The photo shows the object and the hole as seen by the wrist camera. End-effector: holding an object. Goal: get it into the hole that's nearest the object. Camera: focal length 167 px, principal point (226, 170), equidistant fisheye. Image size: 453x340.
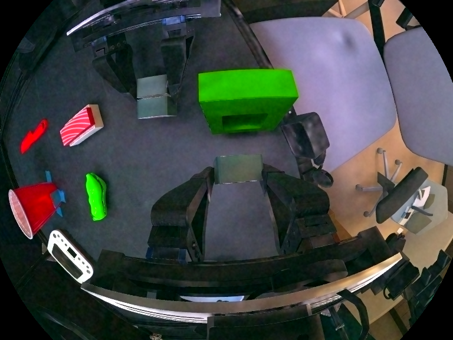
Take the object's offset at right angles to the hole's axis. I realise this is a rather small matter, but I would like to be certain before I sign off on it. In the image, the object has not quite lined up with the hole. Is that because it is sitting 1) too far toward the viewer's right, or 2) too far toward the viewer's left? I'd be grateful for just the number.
2
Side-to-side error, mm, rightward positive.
-10.5 mm
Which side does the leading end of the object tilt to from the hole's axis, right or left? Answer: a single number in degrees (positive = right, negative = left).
-1
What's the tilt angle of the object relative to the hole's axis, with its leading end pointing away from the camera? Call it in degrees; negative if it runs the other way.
0
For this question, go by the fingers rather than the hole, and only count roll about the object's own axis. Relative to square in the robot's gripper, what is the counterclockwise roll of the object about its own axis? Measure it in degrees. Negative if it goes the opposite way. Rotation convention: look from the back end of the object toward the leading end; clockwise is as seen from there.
-10
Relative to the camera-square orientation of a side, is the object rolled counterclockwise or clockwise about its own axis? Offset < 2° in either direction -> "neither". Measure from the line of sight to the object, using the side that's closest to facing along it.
clockwise
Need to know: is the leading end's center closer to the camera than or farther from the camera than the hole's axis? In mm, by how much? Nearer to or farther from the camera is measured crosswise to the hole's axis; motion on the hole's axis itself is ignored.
Hard to tell from this view: probably between 5.0 mm closer and 6.0 mm farther. A closer look or another angle would help.
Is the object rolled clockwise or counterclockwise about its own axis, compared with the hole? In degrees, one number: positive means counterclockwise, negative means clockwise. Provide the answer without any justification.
-11
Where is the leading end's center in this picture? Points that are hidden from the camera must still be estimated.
(235, 158)
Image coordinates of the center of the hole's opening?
(243, 122)
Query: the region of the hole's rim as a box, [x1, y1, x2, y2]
[221, 113, 268, 130]
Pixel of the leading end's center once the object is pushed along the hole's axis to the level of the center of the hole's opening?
(232, 124)
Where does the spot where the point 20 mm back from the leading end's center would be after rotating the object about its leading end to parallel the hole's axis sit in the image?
(237, 181)
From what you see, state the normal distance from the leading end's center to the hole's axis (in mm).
10.8 mm
